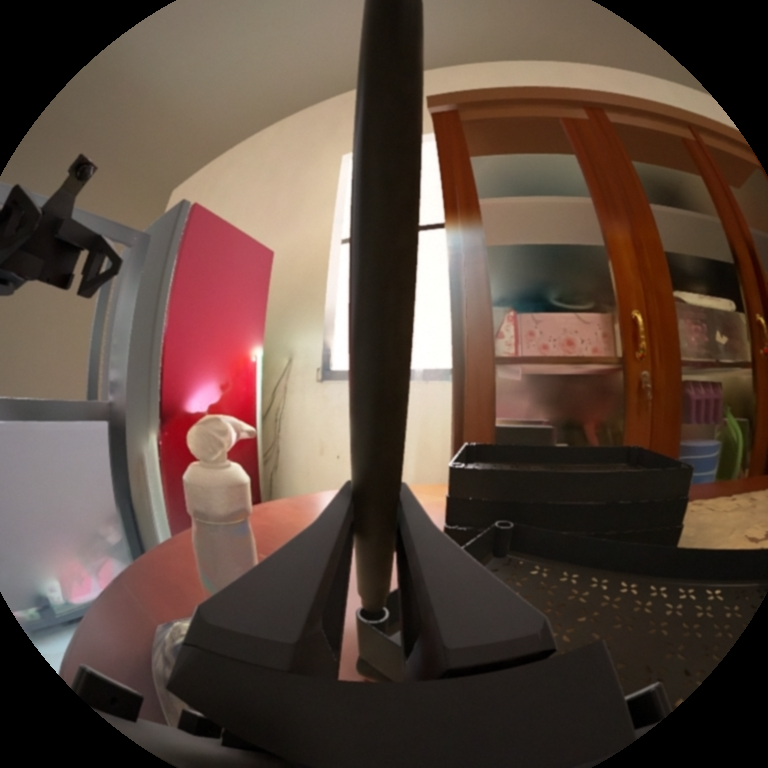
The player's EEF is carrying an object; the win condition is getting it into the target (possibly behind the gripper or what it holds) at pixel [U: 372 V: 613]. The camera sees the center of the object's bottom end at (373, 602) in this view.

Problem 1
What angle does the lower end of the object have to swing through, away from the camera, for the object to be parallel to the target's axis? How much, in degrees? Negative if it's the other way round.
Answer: -26.1
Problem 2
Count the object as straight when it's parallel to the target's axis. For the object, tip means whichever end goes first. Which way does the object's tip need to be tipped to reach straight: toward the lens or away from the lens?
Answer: Toward the lens, by 26.1°.
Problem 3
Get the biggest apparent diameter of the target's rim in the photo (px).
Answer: 25
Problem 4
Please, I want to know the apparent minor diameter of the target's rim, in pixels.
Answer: 15
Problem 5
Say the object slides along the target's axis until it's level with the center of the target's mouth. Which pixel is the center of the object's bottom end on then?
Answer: (373, 610)
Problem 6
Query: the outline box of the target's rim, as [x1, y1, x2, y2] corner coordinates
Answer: [359, 605, 385, 621]
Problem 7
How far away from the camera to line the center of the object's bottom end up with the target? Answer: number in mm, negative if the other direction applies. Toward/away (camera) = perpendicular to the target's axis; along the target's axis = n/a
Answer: -3
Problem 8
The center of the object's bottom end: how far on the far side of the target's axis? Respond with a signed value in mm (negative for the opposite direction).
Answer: 3
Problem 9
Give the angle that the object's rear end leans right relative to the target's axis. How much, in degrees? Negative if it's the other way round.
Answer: -0.1
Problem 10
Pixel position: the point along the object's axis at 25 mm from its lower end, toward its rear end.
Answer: (373, 582)
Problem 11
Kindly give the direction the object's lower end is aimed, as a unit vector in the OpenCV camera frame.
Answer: [-0.03, 0.91, 0.40]
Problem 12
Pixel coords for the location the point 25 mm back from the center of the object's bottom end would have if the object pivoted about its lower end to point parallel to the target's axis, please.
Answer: (374, 566)
